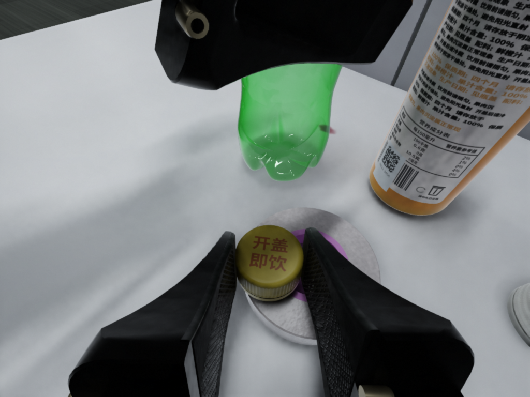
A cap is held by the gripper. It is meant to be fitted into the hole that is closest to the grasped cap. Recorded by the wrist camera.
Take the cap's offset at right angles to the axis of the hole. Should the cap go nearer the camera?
No

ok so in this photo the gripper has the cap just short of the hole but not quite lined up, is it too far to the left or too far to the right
too far to the left

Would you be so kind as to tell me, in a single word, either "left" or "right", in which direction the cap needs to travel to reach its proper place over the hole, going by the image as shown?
right

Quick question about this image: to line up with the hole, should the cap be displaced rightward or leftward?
It should be displaced rightward.
